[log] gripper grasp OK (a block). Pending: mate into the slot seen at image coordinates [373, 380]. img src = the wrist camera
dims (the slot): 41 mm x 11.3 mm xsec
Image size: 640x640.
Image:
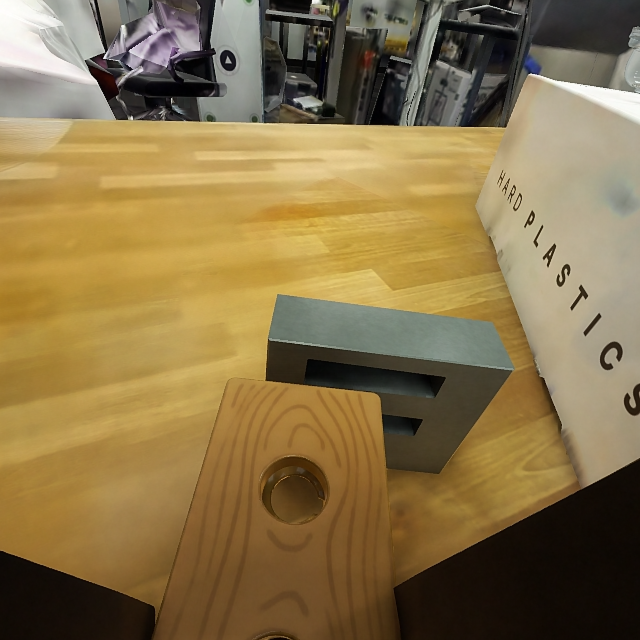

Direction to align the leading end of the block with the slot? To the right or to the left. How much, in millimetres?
Right, 20.0 mm
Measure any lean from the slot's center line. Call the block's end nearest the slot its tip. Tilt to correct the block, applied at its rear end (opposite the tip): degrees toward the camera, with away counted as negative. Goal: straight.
3°
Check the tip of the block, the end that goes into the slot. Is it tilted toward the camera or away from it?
Toward the camera
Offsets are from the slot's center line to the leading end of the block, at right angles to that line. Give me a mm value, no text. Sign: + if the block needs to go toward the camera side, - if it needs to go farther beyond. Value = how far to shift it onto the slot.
-5.4
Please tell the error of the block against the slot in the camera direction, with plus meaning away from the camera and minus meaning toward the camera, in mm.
-5.4 mm
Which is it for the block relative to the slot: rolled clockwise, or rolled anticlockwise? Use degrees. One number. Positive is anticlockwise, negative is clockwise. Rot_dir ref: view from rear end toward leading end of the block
3
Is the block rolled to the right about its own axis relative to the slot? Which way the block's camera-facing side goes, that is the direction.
No
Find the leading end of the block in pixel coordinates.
(303, 391)
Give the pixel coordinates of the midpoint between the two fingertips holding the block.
(270, 626)
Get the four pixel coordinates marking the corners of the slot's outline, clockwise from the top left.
(307, 358), (447, 375), (434, 399), (303, 384)
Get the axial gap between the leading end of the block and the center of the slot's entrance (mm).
8.8 mm
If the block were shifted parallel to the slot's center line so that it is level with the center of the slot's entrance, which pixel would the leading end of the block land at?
(305, 367)
